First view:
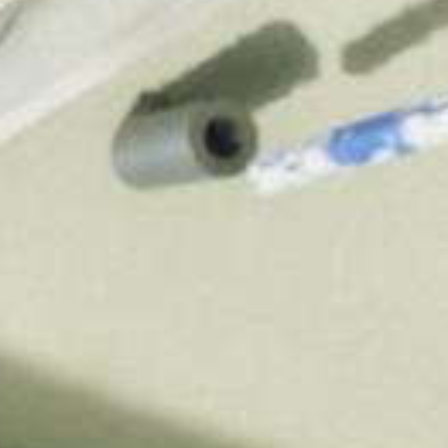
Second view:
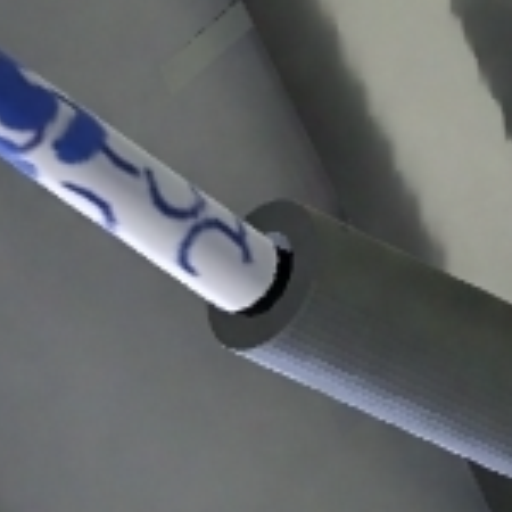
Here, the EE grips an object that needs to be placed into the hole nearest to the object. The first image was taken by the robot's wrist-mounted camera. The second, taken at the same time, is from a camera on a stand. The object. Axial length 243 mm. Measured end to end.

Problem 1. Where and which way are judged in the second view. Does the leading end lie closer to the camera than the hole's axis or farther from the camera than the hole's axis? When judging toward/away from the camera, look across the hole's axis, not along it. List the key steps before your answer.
The second view: leading end at (251, 278), hole at (261, 274)
The first view: leading end at (262, 174), hole at (223, 137)
Let g be the gap along the axis, d the offset away from the second view's camera, and s the offset downward in the second view
s ≈ 0.7 mm
In the second view it looks 0.6 mm out along the axis: 0.79 g + 0.61 d = 0.6
In the first view it looks 7.6 mm across the axis (down is positive): -0.92 d + 0.38 s = 7.6
Solving: g = 6.9 mm, d = -8.0 mm
Answer: Closer
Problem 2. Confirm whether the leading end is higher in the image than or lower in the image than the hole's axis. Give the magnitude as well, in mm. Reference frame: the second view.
0.7 mm lower
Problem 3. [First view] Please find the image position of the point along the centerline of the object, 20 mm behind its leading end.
(330, 153)
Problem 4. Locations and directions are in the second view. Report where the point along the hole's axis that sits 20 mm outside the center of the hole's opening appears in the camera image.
(90, 194)
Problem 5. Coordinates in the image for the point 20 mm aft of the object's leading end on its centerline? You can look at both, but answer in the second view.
(90, 165)
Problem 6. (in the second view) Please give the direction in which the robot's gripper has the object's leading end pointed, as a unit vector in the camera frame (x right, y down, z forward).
[0.68, 0.48, 0.55]
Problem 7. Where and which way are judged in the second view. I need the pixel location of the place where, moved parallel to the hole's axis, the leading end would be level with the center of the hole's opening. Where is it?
(309, 305)
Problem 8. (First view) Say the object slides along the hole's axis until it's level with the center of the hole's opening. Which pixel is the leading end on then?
(244, 177)
